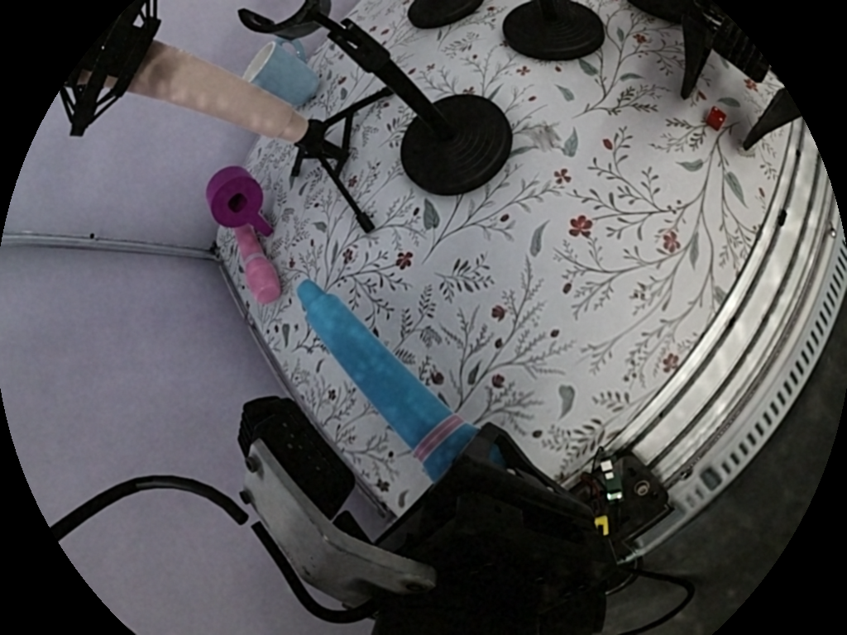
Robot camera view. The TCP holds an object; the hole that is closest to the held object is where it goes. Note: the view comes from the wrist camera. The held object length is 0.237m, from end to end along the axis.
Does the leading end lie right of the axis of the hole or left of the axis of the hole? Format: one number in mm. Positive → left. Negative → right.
-8.4
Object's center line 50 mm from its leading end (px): (332, 320)
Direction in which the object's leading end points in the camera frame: [-0.67, -0.58, 0.46]
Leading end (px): (304, 286)
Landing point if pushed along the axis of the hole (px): (241, 197)

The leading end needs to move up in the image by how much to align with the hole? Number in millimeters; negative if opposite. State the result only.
-4.3
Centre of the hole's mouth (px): (237, 203)

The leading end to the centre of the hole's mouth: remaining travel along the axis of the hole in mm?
Unclear at this size: roughly 197 to 240 mm. A closer look would settle it.

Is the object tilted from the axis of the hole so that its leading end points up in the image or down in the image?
Down

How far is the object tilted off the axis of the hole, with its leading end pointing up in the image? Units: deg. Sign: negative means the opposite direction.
-7
